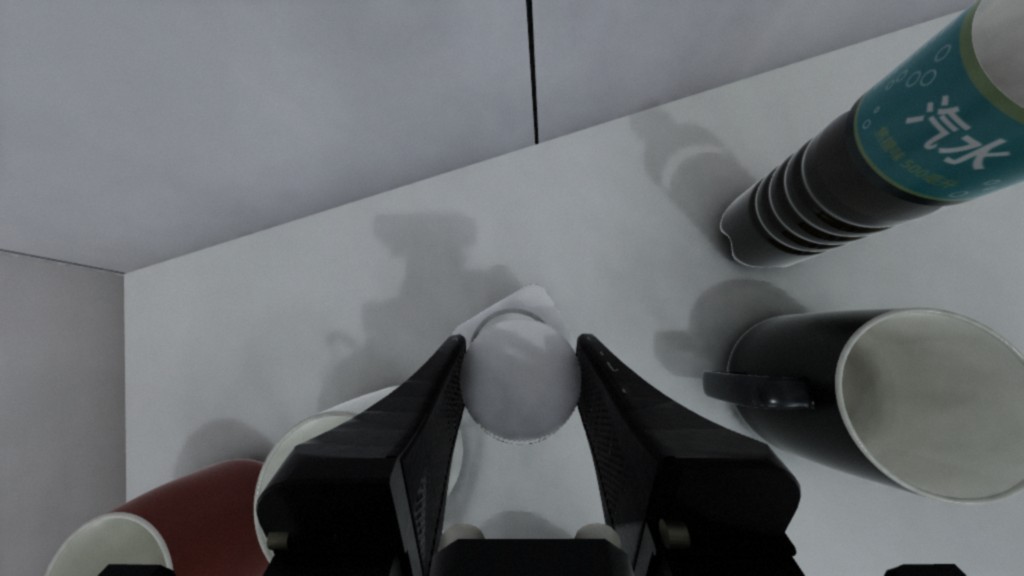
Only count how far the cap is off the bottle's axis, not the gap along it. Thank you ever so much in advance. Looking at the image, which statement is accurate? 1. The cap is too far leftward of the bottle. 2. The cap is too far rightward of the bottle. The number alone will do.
2

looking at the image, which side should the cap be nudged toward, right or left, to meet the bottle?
left

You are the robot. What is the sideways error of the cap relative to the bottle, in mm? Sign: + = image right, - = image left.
+3.9 mm

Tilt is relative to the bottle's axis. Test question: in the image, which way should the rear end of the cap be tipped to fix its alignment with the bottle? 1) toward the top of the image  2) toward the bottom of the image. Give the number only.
2

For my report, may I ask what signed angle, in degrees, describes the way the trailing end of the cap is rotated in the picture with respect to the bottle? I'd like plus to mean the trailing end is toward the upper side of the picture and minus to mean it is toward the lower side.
+17°

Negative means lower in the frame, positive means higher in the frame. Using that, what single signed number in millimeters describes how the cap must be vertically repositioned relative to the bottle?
+12.0 mm

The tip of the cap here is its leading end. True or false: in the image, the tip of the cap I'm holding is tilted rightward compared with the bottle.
False

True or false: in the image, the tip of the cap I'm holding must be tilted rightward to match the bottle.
True

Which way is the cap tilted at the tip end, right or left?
Left
